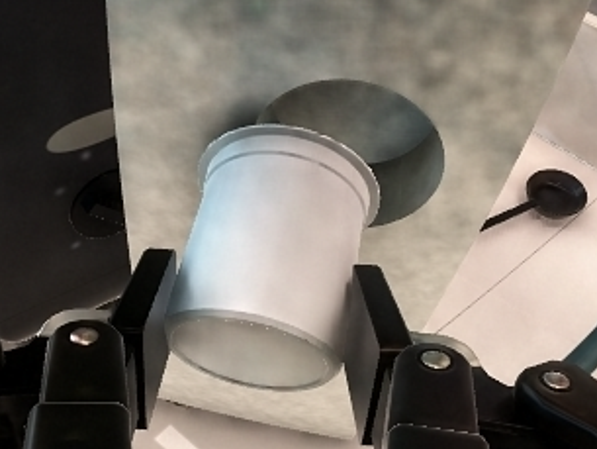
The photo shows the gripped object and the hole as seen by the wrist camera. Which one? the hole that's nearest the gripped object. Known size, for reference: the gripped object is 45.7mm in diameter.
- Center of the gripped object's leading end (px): (288, 188)
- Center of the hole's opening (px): (346, 161)
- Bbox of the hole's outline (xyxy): [249, 79, 444, 228]
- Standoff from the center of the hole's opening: 1.7 mm
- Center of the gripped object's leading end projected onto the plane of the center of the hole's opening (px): (289, 183)

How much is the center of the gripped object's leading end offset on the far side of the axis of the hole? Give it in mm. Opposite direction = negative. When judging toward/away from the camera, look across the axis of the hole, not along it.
10.9

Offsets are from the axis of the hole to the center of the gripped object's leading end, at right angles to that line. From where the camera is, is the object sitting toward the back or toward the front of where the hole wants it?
back

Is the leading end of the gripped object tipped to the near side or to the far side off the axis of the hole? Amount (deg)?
6° to the near side

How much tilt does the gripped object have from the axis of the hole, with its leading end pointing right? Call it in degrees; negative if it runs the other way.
0
